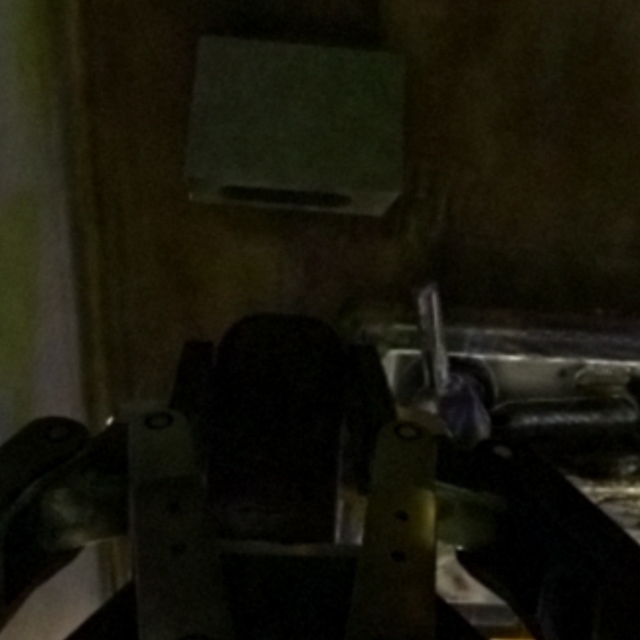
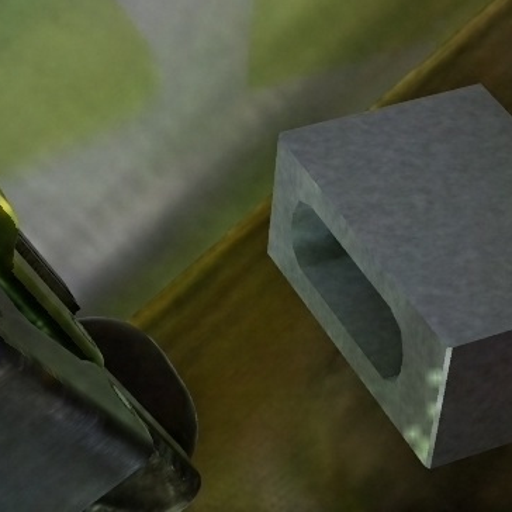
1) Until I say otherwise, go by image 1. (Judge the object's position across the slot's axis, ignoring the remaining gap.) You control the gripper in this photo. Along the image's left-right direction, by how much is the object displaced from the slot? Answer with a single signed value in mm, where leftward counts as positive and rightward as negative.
-2 mm

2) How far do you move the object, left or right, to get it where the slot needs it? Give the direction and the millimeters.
2 mm left

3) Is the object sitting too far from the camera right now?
Yes

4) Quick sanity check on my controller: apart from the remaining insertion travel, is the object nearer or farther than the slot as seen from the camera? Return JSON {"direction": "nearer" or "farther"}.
{"direction": "farther"}

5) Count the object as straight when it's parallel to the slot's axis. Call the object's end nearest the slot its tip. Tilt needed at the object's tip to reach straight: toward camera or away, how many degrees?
Away, 12°

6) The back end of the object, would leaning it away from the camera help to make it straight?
No

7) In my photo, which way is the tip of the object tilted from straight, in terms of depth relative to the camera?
Toward the camera
